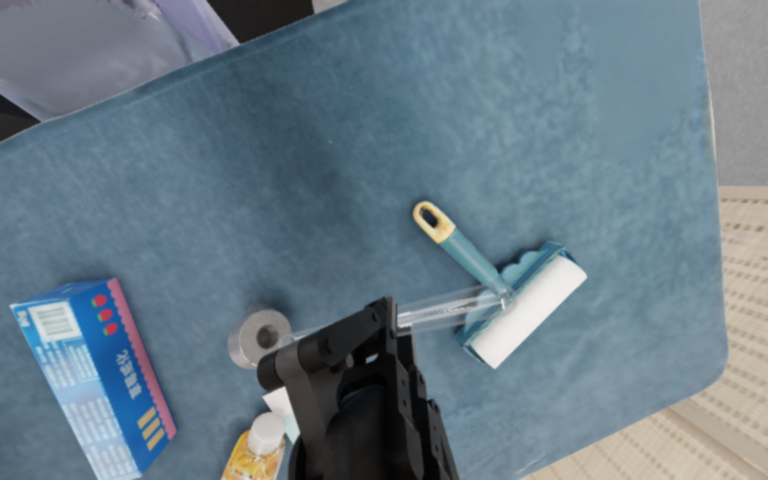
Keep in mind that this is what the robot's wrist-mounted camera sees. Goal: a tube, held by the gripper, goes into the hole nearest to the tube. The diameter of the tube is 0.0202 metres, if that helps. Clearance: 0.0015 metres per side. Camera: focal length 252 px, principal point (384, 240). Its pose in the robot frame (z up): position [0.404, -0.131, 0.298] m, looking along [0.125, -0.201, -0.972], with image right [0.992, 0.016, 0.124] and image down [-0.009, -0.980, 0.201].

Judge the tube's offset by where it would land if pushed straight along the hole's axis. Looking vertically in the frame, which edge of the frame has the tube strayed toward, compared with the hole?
The bottom edge
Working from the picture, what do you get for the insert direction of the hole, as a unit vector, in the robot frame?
[-0.70, -0.48, -0.53]
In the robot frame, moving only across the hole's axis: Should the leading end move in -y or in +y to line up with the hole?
+y
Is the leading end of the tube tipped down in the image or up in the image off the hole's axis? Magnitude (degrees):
1.3 degrees up
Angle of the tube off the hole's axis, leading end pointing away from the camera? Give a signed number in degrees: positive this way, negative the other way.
-4.9
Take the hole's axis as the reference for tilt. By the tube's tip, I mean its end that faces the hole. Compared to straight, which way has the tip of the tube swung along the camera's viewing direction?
Toward the camera
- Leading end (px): (288, 345)
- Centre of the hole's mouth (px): (267, 336)
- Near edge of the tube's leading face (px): (278, 348)
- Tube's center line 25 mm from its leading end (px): (306, 341)
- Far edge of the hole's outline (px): (278, 333)
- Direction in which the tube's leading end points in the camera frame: [-0.82, 0.34, 0.46]
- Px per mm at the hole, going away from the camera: 1.0
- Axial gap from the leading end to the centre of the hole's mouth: 33.0 mm
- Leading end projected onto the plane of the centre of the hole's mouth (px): (269, 350)
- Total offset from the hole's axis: 13.6 mm
